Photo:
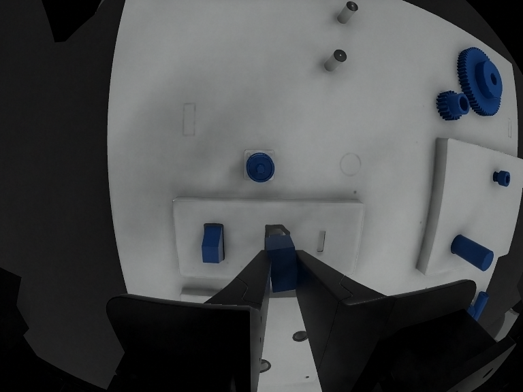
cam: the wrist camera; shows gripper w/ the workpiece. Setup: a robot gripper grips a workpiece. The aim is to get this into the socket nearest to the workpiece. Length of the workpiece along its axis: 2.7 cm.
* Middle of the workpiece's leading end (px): (278, 248)
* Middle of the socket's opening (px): (276, 243)
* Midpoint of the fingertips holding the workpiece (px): (278, 260)
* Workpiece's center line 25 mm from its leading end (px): (283, 269)
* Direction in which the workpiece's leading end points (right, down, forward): [-0.02, -0.15, 0.99]
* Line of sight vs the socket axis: 24.0 deg
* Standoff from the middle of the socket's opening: 13 mm
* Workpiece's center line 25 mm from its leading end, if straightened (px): (283, 271)
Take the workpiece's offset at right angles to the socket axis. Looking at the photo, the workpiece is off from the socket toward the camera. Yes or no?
Yes
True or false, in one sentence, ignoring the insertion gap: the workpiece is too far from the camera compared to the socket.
False, it is not too far from the camera.
